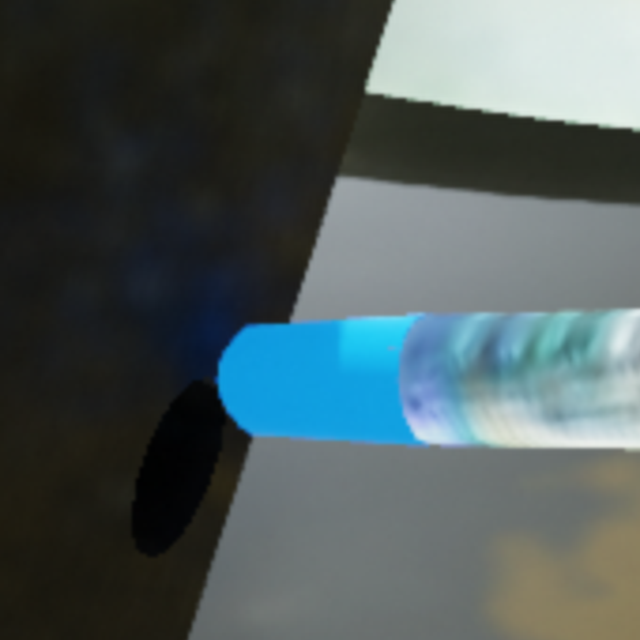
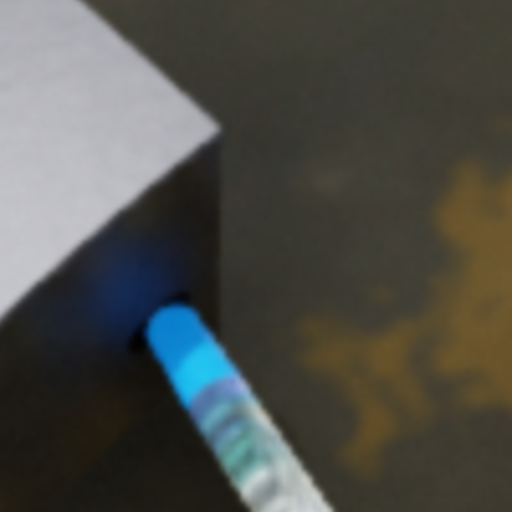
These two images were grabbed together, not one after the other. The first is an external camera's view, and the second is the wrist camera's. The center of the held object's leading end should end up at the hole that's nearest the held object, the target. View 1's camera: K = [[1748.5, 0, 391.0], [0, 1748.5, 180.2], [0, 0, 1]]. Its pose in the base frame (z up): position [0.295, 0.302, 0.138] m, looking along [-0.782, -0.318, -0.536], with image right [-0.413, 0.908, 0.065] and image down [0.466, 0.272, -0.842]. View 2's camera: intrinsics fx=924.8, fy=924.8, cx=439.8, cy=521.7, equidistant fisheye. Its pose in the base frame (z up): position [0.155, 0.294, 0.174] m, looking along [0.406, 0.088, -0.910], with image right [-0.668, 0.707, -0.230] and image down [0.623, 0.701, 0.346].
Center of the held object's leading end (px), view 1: (237, 379)
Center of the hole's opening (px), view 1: (179, 467)
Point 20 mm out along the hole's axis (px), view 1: (446, 567)
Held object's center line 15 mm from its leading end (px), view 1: (429, 379)
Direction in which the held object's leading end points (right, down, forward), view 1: [-0.87, 0.06, 0.50]
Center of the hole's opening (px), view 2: (159, 322)
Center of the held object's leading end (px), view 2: (165, 318)
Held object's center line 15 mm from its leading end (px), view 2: (216, 396)
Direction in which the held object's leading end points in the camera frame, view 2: [-0.57, -0.78, 0.25]
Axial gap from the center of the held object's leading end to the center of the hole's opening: 2.2 mm
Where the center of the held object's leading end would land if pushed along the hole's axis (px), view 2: (155, 307)
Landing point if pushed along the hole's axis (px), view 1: (209, 369)
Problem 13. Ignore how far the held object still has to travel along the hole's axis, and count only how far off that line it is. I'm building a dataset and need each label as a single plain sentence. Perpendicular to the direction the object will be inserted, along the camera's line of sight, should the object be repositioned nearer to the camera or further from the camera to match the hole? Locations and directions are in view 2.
It should be repositioned further from the camera.
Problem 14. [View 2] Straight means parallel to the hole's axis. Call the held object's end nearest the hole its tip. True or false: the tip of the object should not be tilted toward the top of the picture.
True
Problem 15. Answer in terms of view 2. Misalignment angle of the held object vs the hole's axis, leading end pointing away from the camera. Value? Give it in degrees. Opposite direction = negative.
19
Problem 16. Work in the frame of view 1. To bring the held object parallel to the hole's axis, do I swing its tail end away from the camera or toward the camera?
Away
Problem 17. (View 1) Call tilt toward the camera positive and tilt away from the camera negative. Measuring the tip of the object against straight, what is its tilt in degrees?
-16°
